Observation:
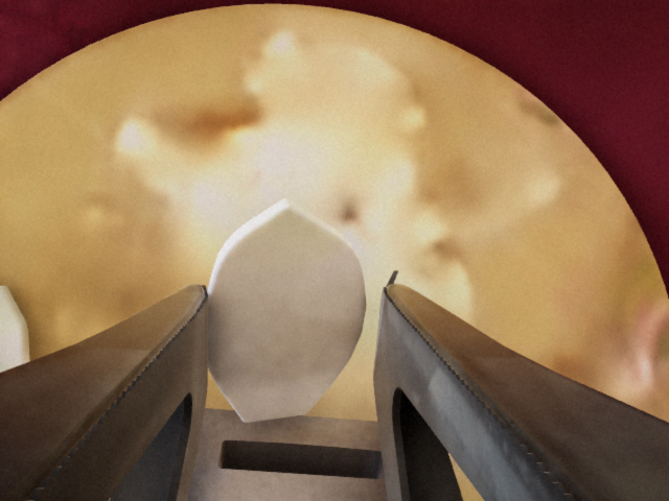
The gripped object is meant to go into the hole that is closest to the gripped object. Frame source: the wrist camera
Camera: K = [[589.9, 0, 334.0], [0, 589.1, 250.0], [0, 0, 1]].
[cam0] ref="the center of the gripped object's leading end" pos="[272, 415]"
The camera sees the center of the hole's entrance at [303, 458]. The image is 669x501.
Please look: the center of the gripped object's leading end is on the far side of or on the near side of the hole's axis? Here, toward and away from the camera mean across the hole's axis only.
Far side
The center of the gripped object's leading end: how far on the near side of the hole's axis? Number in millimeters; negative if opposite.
-5
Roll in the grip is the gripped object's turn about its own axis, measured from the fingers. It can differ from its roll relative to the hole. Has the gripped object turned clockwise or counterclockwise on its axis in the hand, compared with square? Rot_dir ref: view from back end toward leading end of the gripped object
Counterclockwise
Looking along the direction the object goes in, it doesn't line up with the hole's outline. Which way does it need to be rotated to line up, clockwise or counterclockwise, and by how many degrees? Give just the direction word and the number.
clockwise 10
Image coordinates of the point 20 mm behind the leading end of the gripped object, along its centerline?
[282, 323]
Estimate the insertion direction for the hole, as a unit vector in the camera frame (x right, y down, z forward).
[-0.14, 0.87, 0.47]
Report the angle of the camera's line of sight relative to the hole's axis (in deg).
42
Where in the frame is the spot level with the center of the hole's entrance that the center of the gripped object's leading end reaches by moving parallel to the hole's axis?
[270, 431]
